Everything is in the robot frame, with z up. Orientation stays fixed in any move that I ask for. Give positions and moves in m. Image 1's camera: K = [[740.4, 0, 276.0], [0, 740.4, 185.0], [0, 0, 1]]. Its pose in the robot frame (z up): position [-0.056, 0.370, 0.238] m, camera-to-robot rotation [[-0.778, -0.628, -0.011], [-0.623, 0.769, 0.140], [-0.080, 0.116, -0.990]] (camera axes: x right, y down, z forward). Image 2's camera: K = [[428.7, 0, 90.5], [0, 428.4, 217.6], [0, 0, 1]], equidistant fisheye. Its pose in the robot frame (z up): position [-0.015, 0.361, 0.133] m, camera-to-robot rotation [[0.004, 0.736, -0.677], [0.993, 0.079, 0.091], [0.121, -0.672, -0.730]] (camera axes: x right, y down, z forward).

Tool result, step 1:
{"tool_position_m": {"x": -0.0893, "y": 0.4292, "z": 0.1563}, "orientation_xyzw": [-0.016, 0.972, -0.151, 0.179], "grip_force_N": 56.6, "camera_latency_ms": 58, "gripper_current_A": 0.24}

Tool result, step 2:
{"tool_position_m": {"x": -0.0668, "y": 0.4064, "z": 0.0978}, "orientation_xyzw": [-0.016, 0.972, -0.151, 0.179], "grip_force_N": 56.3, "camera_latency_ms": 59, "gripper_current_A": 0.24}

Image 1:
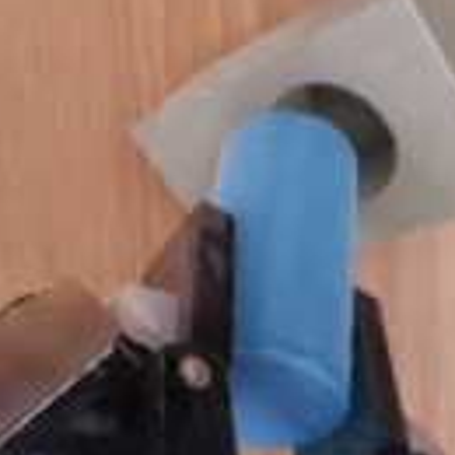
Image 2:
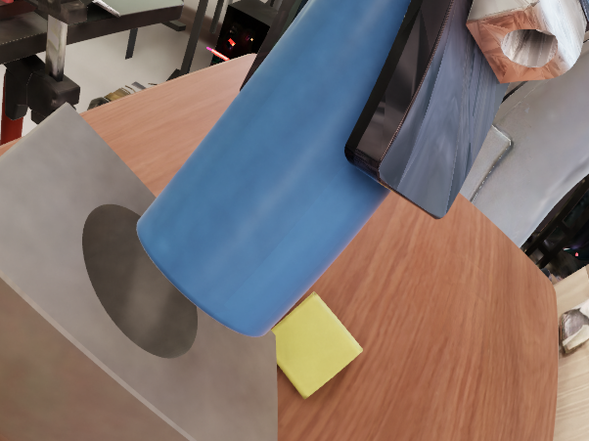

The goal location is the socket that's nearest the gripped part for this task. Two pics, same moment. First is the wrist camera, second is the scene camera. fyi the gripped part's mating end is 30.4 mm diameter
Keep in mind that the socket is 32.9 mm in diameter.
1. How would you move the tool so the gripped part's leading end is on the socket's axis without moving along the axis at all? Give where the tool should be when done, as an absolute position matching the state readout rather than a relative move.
{"x": -0.0714, "y": 0.4046, "z": 0.0991}

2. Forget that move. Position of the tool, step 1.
{"x": -0.0893, "y": 0.4292, "z": 0.1563}
